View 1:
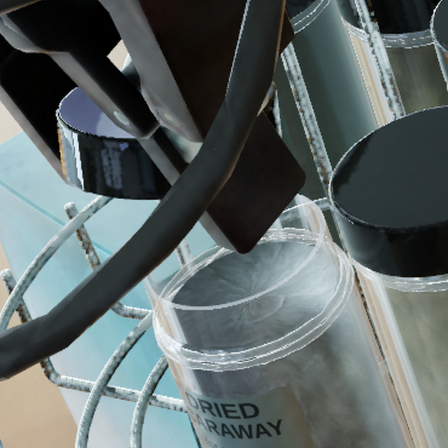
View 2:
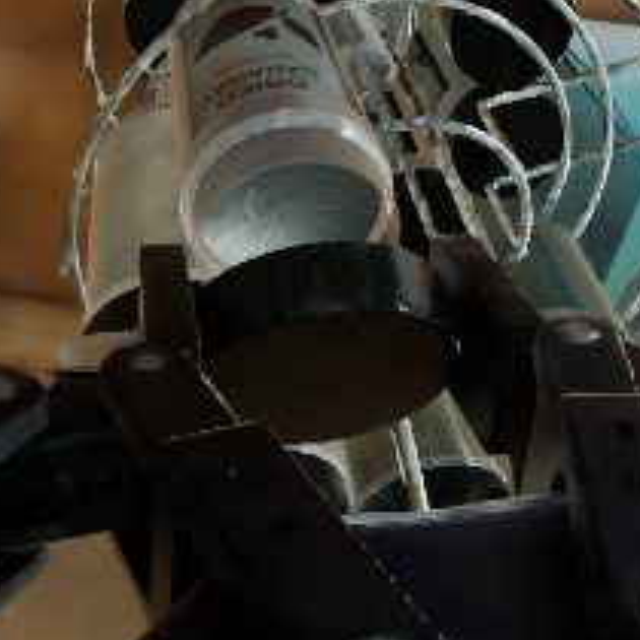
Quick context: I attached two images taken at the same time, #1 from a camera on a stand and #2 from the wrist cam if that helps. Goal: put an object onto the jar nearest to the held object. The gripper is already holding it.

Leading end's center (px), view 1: (172, 156)
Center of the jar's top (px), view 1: (232, 248)
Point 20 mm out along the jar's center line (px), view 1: (203, 171)
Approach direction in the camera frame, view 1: [0.30, 0.79, 0.54]
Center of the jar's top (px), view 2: (298, 246)
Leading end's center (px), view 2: (313, 320)
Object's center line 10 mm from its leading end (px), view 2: (321, 372)
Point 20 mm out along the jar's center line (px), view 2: (314, 314)
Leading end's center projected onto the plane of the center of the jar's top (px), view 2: (290, 217)
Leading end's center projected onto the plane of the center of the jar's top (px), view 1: (216, 269)
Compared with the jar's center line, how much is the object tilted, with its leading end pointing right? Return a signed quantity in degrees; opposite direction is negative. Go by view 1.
-13
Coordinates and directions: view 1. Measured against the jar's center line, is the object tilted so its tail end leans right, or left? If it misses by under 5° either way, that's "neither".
Right
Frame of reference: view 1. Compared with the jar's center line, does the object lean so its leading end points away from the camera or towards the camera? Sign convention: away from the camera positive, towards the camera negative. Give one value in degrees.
-9
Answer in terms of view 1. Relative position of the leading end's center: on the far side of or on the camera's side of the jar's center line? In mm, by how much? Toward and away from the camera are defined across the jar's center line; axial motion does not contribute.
Camera's side, 5 mm
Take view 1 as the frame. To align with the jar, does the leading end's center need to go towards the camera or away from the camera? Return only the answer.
Away
